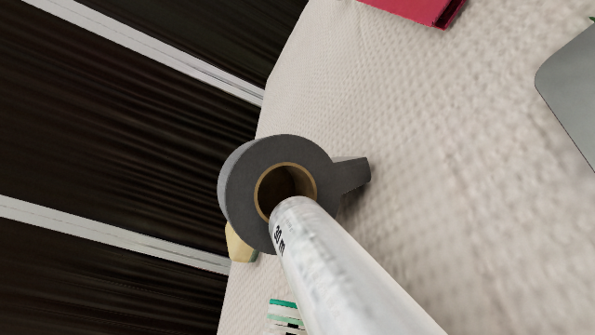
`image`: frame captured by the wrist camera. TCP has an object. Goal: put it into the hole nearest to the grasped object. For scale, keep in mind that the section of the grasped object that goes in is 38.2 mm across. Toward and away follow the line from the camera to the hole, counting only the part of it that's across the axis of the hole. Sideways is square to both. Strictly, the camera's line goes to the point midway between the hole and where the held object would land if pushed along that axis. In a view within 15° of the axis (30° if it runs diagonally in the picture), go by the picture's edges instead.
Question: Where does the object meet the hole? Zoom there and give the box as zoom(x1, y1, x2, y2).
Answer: zoom(190, 95, 430, 335)
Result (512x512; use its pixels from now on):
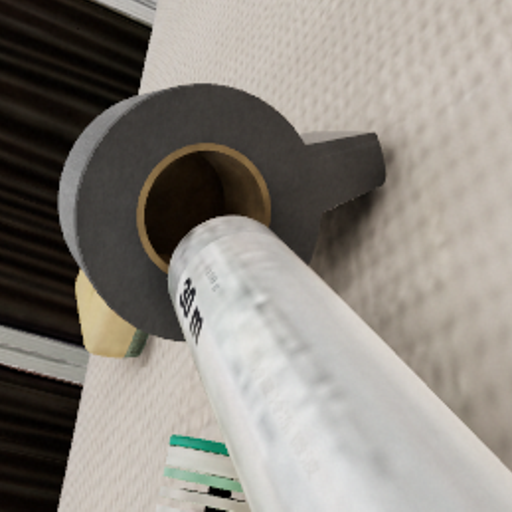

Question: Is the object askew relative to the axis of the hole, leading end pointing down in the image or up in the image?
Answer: Up

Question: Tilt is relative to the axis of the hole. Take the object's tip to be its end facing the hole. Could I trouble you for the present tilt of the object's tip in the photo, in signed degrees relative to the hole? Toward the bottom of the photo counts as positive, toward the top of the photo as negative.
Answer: -11.3°

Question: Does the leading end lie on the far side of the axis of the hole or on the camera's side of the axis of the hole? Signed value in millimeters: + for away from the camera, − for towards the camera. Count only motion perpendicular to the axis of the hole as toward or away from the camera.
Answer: +12.5

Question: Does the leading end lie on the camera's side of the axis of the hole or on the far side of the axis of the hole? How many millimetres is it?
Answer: Far side, 12.5 mm
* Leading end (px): (226, 272)
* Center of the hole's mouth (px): (206, 213)
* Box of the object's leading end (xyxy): [167, 214, 284, 328]
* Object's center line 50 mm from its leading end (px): (278, 351)
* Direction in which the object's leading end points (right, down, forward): [-0.25, -0.21, 0.95]
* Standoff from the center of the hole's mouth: 5.1 mm
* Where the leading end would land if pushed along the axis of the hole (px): (221, 268)
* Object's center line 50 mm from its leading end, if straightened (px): (296, 314)
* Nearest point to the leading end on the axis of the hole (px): (211, 215)
